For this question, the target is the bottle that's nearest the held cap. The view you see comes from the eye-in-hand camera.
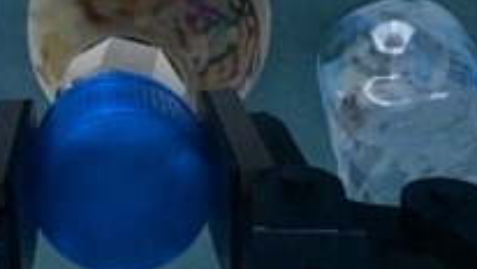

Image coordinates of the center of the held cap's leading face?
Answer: (119, 152)
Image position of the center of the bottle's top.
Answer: (112, 127)
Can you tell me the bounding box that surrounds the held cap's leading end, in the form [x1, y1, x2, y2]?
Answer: [33, 71, 203, 230]
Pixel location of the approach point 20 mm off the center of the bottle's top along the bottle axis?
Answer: (93, 182)
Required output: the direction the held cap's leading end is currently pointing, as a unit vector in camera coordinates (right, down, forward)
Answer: [-0.06, -0.24, 0.97]
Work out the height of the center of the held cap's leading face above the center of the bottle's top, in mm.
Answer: 6 mm
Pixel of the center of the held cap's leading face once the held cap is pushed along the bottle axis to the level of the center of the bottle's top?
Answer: (123, 136)
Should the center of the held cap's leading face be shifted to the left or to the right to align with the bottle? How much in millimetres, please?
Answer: Left, 3 mm
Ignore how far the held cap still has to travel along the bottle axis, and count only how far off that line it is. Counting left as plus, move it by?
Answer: 3 mm
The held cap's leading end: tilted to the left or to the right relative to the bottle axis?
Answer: Left
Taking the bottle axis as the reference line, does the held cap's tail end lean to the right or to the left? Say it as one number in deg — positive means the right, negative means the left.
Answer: +9
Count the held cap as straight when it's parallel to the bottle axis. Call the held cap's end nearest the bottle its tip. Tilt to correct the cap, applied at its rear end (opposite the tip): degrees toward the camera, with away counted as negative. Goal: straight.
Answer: -8°
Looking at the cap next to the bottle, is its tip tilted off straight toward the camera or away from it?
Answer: Its tip is tilted off away from the camera.
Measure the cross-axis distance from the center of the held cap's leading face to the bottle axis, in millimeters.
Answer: 3 mm
